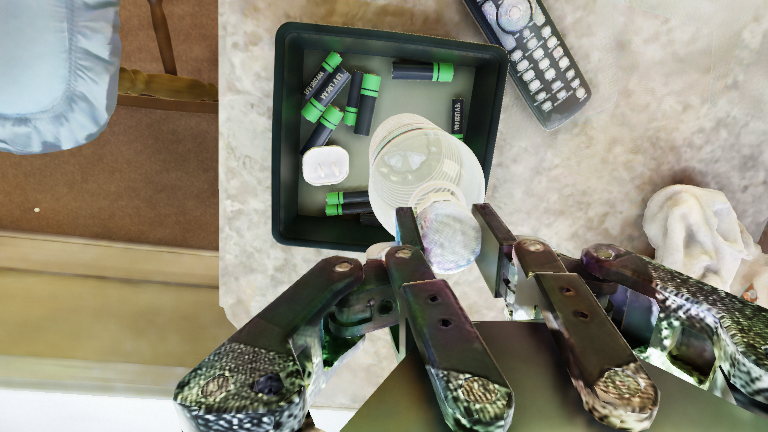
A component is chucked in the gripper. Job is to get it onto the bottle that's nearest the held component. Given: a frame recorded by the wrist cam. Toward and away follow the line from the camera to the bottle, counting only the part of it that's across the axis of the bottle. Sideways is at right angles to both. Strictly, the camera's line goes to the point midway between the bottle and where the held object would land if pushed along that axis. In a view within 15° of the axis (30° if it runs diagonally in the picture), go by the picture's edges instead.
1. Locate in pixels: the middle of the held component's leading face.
(443, 233)
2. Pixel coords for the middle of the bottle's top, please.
(442, 218)
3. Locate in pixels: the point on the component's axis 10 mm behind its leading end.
(448, 243)
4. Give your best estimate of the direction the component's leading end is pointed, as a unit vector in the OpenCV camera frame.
[-0.06, -0.33, 0.94]
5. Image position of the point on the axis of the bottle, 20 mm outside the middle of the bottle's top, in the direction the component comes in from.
(450, 235)
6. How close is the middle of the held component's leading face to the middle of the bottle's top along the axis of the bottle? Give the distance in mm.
20.0 mm
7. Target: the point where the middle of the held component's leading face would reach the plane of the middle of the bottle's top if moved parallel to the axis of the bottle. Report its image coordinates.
(435, 217)
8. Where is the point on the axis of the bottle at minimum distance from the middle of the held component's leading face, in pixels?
(450, 235)
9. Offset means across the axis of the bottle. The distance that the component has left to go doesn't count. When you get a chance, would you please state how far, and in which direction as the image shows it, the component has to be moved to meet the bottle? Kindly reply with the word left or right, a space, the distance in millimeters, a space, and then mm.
right 2.3 mm
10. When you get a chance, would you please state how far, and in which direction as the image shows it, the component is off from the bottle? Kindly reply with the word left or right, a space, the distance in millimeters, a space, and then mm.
left 2.3 mm
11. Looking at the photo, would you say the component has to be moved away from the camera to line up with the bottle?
Yes
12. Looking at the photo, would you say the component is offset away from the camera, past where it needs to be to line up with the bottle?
No
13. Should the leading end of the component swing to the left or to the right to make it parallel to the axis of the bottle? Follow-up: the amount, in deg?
0°
